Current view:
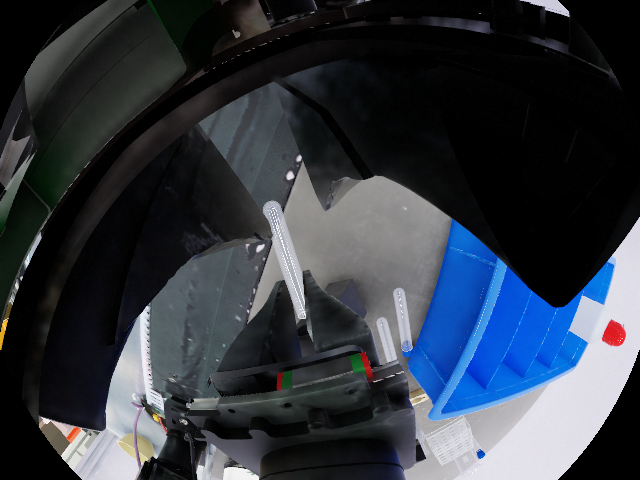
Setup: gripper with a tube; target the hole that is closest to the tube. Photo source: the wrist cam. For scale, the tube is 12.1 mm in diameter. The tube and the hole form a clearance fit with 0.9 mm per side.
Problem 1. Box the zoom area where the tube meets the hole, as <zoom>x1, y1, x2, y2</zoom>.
<zoom>270, 260, 370, 360</zoom>
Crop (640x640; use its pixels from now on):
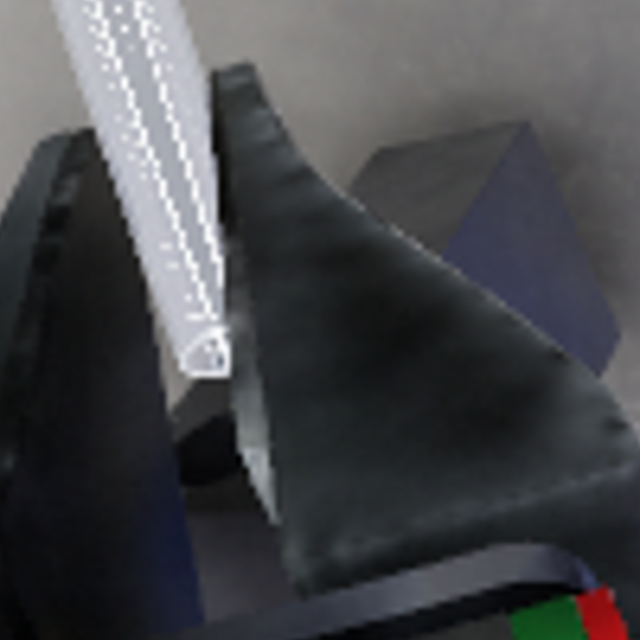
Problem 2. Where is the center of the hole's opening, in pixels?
(222, 445)
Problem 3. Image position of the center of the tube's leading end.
(235, 348)
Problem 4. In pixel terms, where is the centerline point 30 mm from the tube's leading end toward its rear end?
(141, 77)
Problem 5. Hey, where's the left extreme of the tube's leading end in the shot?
(180, 368)
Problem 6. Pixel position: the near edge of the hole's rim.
(236, 473)
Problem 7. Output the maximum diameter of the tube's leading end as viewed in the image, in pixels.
118 px
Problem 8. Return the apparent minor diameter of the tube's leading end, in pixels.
43 px
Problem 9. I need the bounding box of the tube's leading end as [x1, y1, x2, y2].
[179, 320, 292, 376]
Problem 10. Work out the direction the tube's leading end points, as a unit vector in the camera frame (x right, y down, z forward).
[0.29, 0.95, 0.09]
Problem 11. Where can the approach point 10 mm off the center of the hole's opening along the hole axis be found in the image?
(181, 372)
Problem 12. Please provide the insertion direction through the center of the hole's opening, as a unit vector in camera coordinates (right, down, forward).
[0.41, 0.90, 0.18]
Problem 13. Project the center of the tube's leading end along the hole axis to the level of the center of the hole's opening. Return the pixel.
(280, 430)
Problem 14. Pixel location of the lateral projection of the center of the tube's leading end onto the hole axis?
(176, 365)
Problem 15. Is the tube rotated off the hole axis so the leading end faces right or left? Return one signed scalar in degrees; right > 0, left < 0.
-8.1
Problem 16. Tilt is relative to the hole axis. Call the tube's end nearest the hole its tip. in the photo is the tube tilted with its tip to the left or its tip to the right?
left
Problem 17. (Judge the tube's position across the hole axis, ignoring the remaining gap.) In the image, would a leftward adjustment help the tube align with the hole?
Yes
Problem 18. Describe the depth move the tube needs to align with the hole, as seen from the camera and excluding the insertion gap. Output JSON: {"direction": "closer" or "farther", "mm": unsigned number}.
{"direction": "farther", "mm": 3.0}
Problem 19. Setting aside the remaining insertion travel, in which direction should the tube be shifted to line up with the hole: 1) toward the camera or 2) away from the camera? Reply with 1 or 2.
2
